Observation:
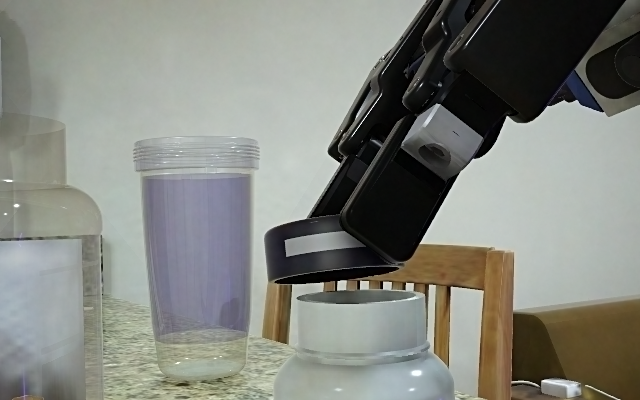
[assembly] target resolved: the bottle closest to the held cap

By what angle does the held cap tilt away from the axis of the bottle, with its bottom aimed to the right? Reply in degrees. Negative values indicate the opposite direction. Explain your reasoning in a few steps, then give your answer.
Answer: Bottom at (336, 275)
10 mm back along its center line: (333, 241)
If it were straight, that would be at (335, 241)
The difference has a component of 2.9 px to the left
At about 3.45 px/mm, that's 2.9 / 3.45 = 0.8 mm
Its back end leans asin(0.8 / 10) = 5° that way, so its bottom points to the right
Answer: +5
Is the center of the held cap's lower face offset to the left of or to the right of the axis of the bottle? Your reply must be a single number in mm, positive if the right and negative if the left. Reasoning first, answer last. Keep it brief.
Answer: Bottom at (336, 275), bottle at (360, 296)
Gap along the axis ≈ 5.3 mm
Pushed straight on, it lands at (337, 294)
Its miss has a component of 22.9 px to the left
Scale that way ≈ 3.53 px/mm
Offset = 22.9 / 3.53 = 6.5 mm
Answer: -6.5
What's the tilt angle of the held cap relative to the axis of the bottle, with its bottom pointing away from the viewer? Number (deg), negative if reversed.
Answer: -10
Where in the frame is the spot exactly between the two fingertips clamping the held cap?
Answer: (339, 260)
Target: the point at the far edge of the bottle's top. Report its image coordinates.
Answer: (359, 289)
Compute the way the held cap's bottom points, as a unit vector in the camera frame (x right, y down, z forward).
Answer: [0.11, 0.98, -0.19]
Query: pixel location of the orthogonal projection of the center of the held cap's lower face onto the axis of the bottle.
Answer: (359, 277)
